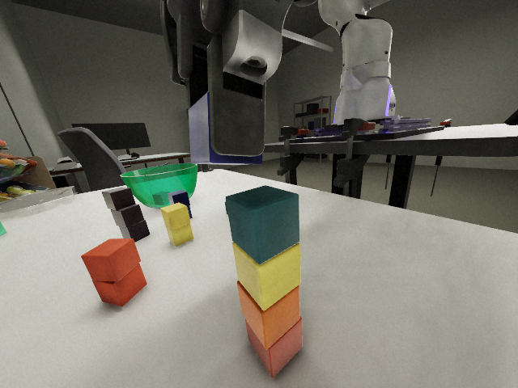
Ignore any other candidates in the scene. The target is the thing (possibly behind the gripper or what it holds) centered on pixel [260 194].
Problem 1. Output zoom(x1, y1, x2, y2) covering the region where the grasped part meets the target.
zoom(130, 90, 330, 290)
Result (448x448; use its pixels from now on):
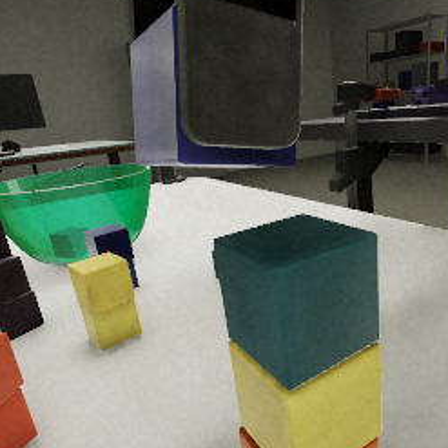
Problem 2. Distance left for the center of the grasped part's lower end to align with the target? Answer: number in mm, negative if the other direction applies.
-14.7
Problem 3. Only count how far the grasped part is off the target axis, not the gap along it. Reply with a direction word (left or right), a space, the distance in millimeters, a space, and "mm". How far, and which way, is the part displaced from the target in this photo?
left 14.7 mm
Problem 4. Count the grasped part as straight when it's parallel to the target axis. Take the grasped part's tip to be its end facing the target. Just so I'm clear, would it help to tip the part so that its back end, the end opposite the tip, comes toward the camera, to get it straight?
Yes
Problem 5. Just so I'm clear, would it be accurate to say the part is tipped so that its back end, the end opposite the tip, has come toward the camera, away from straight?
No
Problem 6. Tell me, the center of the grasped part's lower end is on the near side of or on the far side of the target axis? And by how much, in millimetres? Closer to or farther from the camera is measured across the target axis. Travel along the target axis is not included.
far side, 7.6 mm
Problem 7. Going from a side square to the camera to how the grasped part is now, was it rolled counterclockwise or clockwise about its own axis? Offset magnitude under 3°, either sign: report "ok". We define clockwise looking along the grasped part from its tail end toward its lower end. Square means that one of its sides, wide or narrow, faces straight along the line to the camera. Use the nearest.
counterclockwise
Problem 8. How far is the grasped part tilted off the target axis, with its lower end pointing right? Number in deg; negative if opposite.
-7
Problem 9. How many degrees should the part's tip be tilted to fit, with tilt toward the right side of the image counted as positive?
7°
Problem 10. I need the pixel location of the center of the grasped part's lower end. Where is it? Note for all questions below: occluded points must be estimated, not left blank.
[213, 166]
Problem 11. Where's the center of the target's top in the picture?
[292, 235]
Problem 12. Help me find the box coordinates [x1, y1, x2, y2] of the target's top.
[210, 211, 380, 270]
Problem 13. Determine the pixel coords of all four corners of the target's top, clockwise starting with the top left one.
[210, 237], [303, 211], [380, 232], [274, 270]
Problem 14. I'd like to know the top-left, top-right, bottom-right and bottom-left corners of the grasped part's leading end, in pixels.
[134, 165], [179, 163], [297, 166], [236, 167]
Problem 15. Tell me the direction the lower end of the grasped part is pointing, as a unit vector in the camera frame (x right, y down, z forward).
[-0.01, 0.99, 0.15]
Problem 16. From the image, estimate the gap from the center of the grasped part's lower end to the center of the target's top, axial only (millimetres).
15.1 mm
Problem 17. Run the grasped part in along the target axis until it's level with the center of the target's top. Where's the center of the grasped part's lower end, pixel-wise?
[223, 232]
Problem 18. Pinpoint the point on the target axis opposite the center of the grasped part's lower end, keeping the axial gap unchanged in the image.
[285, 163]
